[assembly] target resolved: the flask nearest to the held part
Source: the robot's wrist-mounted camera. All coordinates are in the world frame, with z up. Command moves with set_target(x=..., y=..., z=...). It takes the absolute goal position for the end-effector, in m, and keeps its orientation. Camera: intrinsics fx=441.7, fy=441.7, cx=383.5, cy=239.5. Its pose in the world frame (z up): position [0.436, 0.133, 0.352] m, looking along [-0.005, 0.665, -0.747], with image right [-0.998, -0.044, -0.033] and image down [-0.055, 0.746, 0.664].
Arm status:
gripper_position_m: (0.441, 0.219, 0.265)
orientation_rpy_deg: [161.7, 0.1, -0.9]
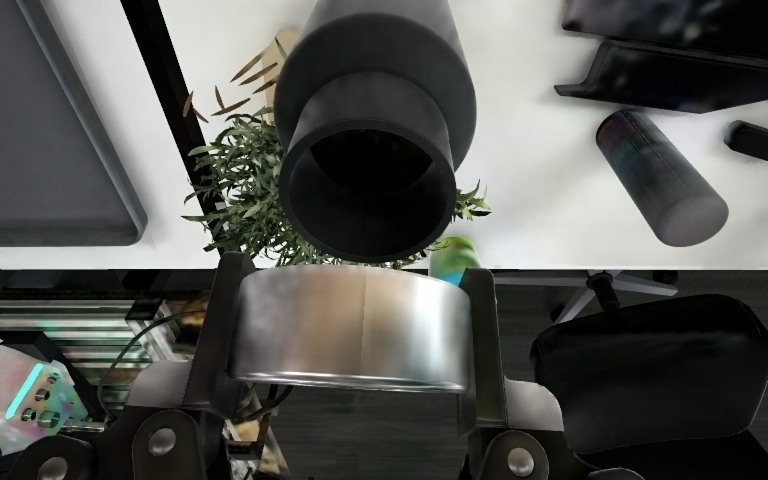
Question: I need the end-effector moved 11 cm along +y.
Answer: set_target(x=0.441, y=0.329, z=0.265)
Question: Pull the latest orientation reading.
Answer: [161.7, 0.1, -0.9]
